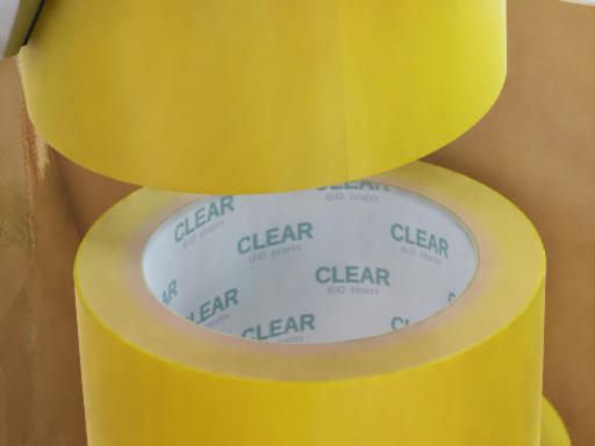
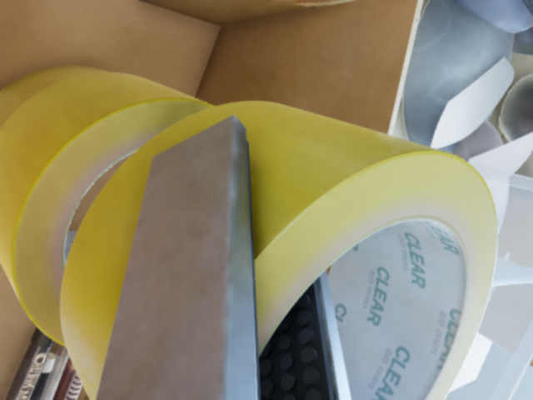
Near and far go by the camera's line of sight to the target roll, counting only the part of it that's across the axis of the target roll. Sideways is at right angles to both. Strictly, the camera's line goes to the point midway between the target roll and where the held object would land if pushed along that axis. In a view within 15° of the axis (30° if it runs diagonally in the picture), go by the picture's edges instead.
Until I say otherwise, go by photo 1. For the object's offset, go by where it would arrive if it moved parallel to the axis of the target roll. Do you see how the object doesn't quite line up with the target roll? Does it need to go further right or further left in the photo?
It needs to go further right.
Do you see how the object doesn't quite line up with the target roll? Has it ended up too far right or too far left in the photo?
It's ended up too far left.
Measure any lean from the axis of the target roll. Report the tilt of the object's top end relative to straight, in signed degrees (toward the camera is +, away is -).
+2°
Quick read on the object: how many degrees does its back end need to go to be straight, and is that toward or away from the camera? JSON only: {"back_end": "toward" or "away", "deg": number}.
{"back_end": "away", "deg": 2}
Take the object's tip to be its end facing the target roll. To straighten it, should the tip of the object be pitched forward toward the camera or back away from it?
The tip should be pitched forward toward the camera.
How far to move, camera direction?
3.6 mm toward the camera.
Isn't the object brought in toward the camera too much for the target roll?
No
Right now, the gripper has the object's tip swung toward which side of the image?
Right
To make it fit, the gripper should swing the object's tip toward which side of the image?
Left
